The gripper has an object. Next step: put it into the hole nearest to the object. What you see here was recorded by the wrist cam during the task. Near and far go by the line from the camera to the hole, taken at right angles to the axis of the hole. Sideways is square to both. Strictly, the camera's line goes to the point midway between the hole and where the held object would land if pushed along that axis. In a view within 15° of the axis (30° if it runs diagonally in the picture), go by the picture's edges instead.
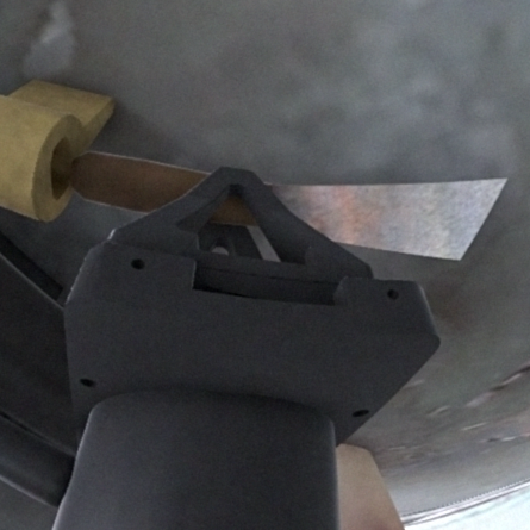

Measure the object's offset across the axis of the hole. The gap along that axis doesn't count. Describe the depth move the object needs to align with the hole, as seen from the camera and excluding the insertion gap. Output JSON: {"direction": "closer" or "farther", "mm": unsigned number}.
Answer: {"direction": "closer", "mm": 12.2}

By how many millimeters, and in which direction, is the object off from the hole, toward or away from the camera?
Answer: 12.2 mm away from the camera

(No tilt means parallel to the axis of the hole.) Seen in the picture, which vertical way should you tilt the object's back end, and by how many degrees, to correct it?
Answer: Down, 4°

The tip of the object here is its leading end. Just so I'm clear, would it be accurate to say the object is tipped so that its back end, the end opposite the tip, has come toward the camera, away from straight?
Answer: No

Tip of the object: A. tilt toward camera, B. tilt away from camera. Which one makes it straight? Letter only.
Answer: B

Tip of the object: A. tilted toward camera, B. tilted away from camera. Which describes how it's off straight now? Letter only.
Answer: A
